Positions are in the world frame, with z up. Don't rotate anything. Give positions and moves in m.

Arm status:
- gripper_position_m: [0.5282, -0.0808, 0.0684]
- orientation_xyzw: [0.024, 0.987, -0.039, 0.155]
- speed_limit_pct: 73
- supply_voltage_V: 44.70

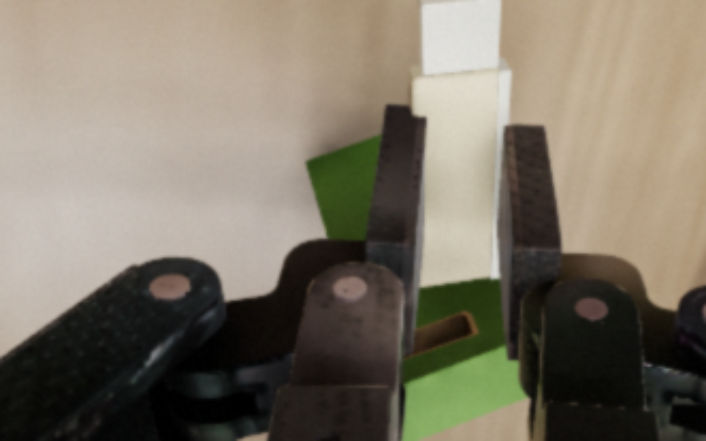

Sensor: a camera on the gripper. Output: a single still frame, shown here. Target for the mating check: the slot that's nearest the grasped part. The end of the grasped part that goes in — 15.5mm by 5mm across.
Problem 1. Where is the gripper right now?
[0.5282, -0.0808, 0.0684]

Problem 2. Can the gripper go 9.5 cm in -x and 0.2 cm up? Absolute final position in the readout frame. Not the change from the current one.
[0.4332, -0.0808, 0.0704]
